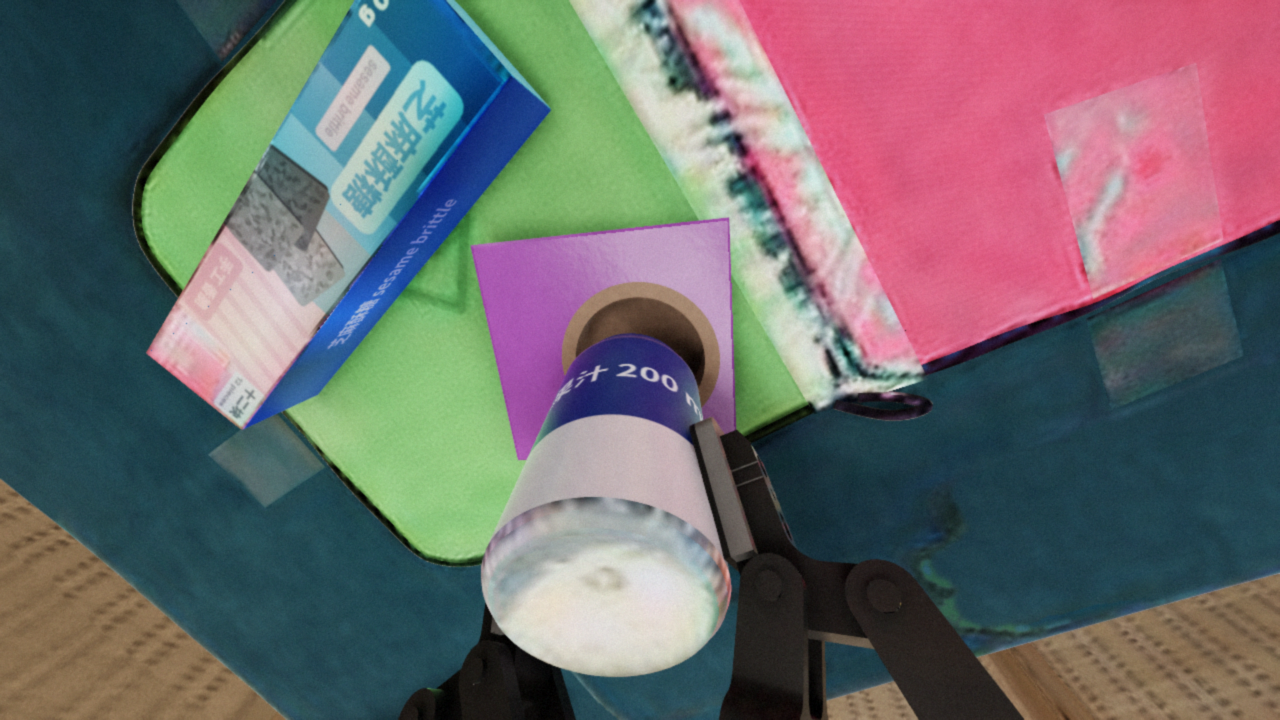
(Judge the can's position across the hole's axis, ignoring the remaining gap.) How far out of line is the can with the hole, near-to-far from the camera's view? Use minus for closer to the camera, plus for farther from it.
+7.9 mm

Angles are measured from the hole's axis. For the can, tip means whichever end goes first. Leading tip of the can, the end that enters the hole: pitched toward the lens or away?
Toward the lens

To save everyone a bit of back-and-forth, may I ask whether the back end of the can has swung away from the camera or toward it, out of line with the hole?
Away

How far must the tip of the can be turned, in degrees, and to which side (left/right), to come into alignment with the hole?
5 degrees, right

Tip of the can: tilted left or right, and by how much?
Left by 5°

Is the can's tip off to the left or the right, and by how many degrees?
The left, 5°
